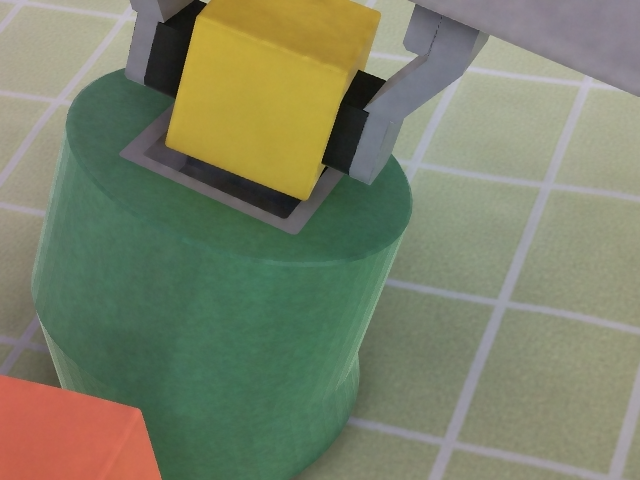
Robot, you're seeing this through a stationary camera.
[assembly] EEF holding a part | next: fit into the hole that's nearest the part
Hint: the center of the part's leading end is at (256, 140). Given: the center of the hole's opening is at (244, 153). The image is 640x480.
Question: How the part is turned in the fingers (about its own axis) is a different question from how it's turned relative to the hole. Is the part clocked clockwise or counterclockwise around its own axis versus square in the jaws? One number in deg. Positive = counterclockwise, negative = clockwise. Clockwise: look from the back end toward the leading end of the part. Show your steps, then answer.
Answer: Across its leading end, its midline runs from (188, 113) to (325, 168)
Square in the fingers, that would run from (191, 110) to (323, 171)
So it's rolled about 6° counterclockwise
Answer: 6

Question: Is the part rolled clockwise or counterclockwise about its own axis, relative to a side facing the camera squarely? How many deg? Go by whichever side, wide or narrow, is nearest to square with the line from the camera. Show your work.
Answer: Across its leading end, its midline runs from (188, 113) to (325, 168)
Square to the camera, that would run from (185, 118) to (327, 163)
So it's rolled about 8° clockwise
Answer: Clockwise, 8°

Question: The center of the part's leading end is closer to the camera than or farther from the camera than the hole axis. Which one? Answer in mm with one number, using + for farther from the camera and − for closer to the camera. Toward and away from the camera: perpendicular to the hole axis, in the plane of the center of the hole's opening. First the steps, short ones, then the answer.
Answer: Leading end at (256, 140), hole at (244, 153)
Gap along the axis ≈ 0.7 mm
Pushed straight in, it lands at (256, 143)
Its miss has a component of 13.7 px farther from the camera
Scale that way ≈ 2.23 px/mm
Offset = 13.7 / 2.23 = 6.1 mm
Answer: 6.1

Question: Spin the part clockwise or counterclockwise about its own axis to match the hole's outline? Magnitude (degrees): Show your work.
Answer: Across its leading end, its midline runs from (188, 113) to (325, 168)
Matched to the hole, that would run from (190, 110) to (323, 171)
So it's rolled about 5° counterclockwise
Answer: Clockwise, 5°

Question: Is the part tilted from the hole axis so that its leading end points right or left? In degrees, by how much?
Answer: 0°

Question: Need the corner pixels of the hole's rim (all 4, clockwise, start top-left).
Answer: (140, 154), (206, 93), (339, 153), (286, 220)

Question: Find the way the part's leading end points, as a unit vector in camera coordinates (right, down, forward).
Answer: [-0.28, 0.79, 0.55]

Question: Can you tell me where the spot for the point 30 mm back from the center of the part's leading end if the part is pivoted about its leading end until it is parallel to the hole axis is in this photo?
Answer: (292, 26)

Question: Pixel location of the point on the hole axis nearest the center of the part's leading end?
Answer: (244, 151)
